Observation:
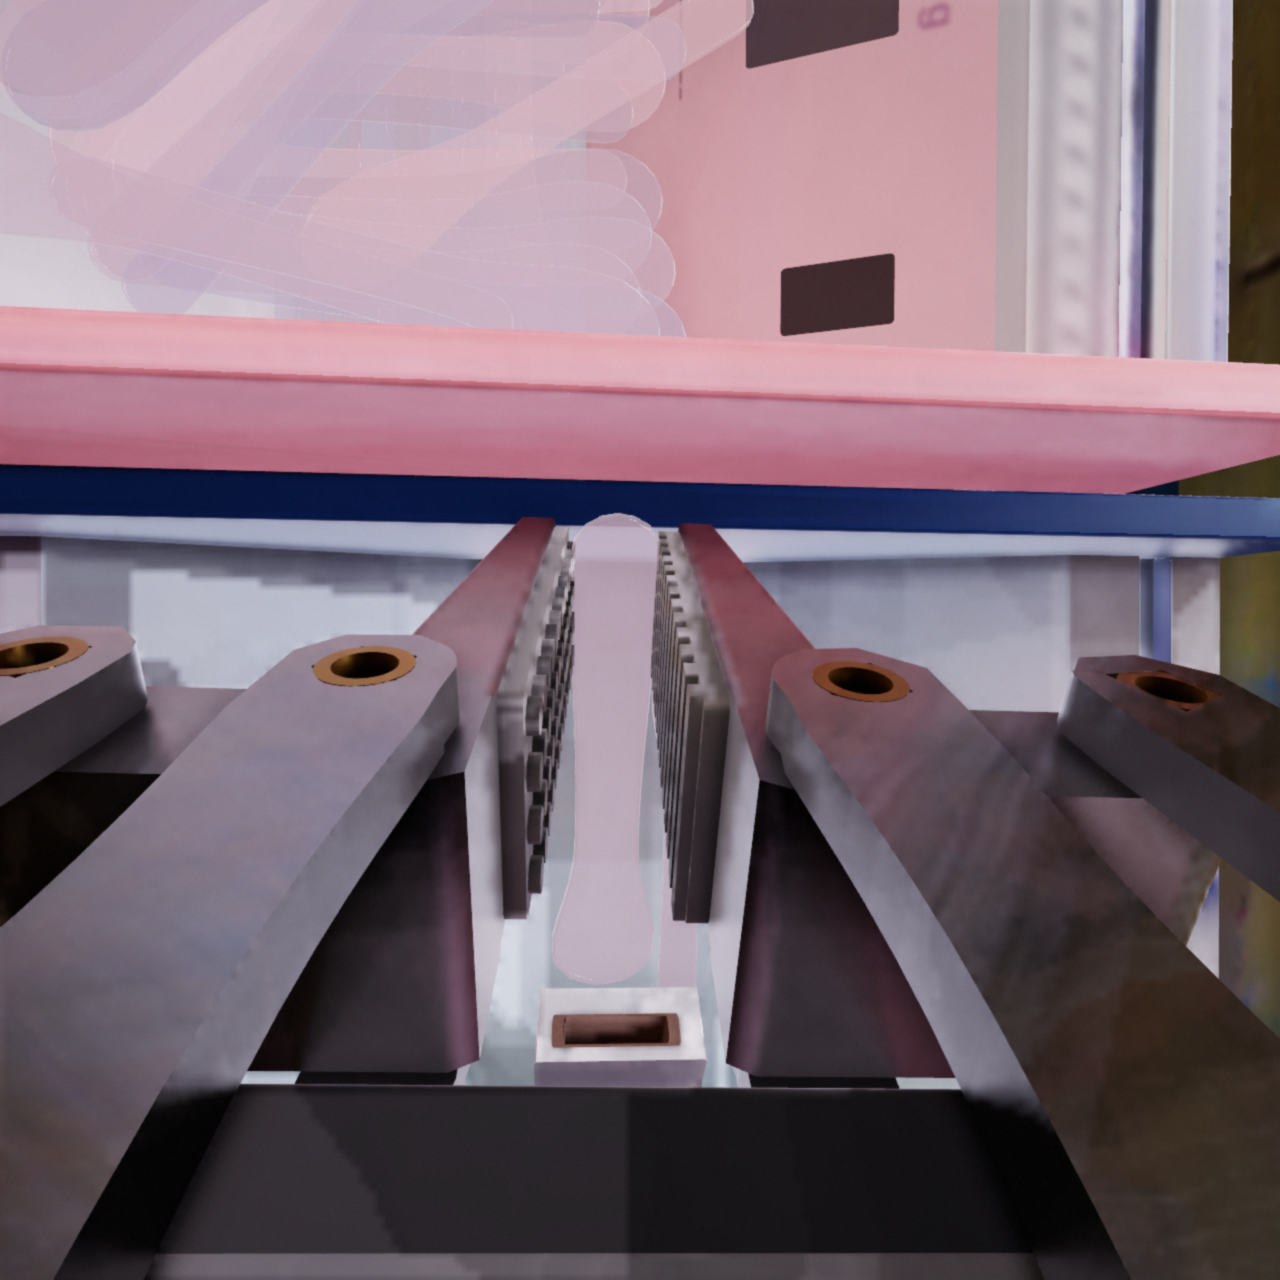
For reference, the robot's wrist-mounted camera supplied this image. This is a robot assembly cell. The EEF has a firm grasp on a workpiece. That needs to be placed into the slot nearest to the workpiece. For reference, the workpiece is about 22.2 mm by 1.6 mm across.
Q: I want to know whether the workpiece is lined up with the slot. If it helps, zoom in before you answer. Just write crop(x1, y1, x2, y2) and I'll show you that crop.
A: crop(420, 680, 990, 1250)
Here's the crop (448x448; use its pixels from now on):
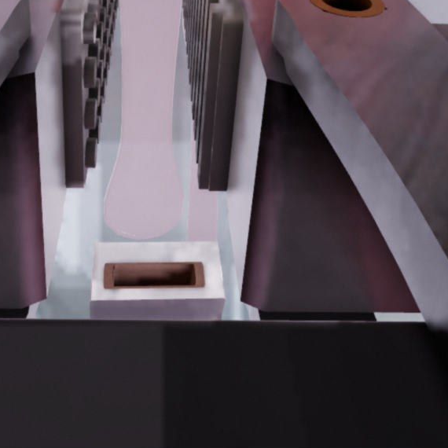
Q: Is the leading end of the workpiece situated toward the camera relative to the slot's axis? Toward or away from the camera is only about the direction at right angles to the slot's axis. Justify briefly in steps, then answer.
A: Leading end at (142, 237), slot at (154, 275)
Gap along the axis ≈ 32.5 mm
Pushed straight in, it lands at (138, 296)
Its miss has a component of 22.7 px toward the camera
Scale that way ≈ 3.0 px/mm
Offset = 22.7 / 3.0 = 7.6 mm
Answer: Yes
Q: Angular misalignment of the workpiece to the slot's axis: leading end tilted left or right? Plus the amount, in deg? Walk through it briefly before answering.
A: Leading end at (142, 237)
50 mm back along its center line: (146, 132)
If it were straight, that would be at (151, 118)
The difference has a component of 3.4 px left
At about 4.04 px/mm, that's 3.4 / 4.04 = 0.8 mm
Its rear end leans asin(0.8 / 50) = 1° that way, so its leading end points right
Answer: Right, 1°
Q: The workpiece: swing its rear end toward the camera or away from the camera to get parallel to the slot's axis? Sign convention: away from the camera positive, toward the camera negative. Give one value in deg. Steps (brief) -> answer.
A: If it were straight, the workpiece would be seen about 33° from end-on
It's seen about 28° from end-on
Its rear end leans 33 - 28 = 5° toward the camera, so its leading end points away from the camera
Answer: +5
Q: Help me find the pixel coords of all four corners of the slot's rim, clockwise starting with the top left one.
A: (112, 265), (194, 264), (196, 285), (112, 286)
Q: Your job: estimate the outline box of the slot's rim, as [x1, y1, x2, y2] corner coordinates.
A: [112, 264, 196, 286]
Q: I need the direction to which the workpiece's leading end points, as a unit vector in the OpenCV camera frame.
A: [-0.05, 0.79, 0.61]
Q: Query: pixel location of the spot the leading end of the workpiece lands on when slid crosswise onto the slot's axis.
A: (159, 215)
